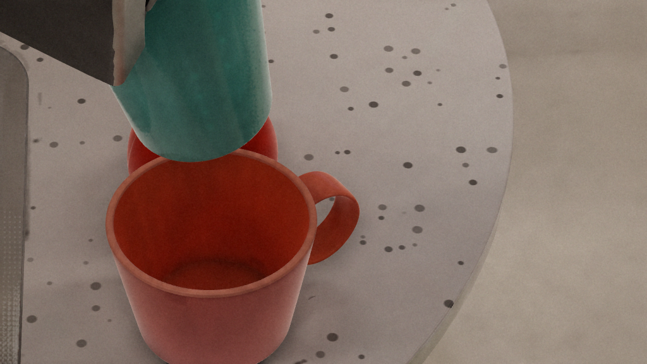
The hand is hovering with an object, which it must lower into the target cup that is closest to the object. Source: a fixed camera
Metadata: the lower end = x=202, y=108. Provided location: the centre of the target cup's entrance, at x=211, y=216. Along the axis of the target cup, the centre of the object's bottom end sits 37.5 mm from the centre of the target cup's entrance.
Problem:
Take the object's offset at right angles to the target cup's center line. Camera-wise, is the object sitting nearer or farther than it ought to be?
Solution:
farther
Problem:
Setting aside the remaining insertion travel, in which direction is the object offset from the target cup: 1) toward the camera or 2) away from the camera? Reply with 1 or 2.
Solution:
2
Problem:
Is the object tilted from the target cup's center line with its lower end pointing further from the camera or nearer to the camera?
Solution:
Further
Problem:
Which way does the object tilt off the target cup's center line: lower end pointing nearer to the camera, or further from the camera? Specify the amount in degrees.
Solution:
Further, 8.2°
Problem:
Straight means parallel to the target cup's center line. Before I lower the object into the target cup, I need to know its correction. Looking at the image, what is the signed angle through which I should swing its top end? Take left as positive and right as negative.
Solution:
-10.4°
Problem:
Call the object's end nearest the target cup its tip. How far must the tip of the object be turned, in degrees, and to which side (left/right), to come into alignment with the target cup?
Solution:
10.4 degrees, left
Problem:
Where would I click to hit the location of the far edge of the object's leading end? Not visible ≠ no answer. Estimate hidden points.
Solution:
x=199, y=55
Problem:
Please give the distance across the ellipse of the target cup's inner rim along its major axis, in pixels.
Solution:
197 px
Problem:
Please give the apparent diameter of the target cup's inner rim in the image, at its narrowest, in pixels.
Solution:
138 px
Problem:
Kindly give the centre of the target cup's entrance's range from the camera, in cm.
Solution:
43.2 cm
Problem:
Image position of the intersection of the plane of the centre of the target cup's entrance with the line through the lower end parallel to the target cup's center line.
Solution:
x=206, y=210
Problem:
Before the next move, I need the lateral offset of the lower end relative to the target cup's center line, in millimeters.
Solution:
2.7 mm
